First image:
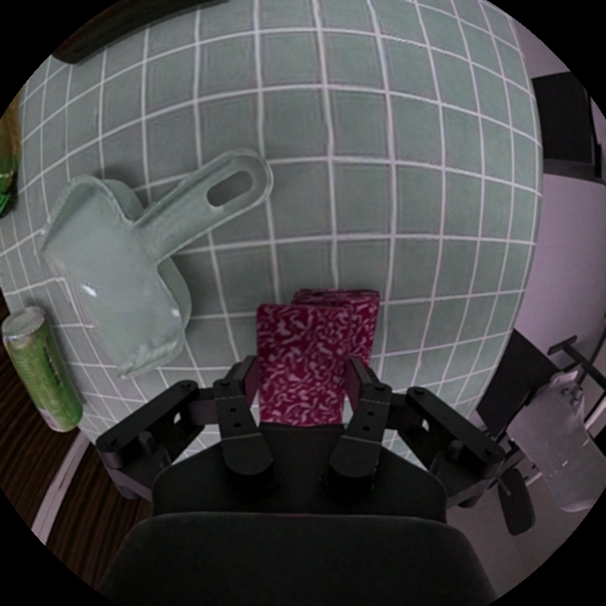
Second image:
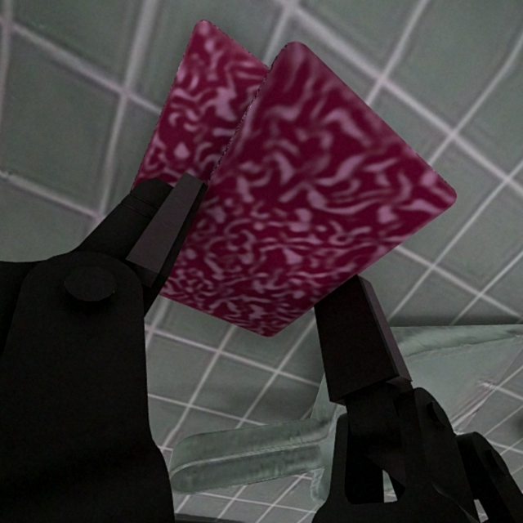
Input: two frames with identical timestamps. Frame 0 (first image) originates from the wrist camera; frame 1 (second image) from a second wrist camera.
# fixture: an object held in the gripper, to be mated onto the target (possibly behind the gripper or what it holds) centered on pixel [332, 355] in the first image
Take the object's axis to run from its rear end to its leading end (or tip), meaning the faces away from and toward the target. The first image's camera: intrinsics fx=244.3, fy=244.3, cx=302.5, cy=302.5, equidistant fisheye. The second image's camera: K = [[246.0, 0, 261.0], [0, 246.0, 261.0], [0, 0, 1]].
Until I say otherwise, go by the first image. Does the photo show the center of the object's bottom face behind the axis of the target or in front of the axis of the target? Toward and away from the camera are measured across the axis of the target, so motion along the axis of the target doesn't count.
in front

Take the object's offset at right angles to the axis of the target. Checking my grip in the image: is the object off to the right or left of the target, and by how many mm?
Left, 22 mm

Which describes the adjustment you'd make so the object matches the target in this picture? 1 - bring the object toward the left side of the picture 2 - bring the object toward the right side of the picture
2

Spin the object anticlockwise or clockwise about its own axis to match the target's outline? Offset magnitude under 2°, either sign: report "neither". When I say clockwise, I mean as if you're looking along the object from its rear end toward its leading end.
neither

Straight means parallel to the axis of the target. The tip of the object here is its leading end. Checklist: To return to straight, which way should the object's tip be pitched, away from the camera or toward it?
The tip should be pitched 19° toward the camera.

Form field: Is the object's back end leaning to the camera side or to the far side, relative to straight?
The back end leans 19° to the camera side.

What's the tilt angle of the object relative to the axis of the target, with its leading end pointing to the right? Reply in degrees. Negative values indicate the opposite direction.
1

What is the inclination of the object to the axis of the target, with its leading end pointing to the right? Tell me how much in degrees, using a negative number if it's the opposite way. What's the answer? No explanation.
1
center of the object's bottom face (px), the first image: (302, 373)
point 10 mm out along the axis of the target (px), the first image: (335, 364)
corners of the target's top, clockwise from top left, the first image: (291, 299), (381, 298), (361, 394), (292, 398)
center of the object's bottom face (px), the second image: (274, 249)
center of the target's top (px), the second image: (219, 202)
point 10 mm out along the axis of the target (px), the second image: (216, 207)
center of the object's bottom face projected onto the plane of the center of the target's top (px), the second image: (268, 232)
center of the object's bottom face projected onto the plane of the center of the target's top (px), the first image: (301, 356)

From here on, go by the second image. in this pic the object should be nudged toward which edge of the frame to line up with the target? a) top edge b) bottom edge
a
